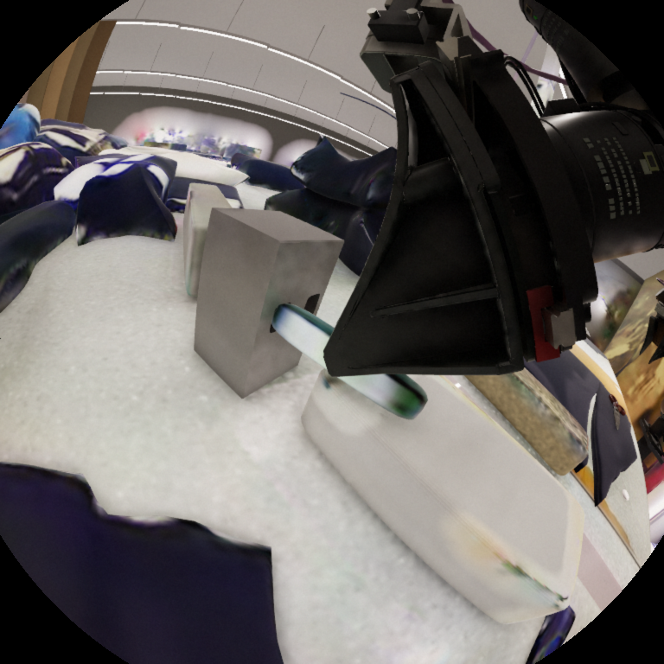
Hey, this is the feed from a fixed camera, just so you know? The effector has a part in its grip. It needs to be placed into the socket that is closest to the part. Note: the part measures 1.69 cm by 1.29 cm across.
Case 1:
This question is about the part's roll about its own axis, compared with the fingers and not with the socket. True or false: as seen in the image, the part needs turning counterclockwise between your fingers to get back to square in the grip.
True
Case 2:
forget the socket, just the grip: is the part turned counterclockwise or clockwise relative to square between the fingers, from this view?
clockwise
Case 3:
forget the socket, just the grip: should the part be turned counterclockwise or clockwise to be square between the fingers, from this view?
counterclockwise
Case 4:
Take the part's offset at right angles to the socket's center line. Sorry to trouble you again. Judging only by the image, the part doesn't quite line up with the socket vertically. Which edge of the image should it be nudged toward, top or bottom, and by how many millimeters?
Bottom, 2 mm
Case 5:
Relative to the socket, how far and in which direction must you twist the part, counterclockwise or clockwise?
Twist it 16° counterclockwise.
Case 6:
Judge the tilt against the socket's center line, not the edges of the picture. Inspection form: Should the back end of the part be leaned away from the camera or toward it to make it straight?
The back end should be leaned 2° toward the camera.
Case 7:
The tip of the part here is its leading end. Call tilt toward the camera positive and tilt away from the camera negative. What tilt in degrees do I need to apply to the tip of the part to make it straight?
-2°
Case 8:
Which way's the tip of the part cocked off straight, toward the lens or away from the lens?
Toward
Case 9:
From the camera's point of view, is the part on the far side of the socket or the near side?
The near side
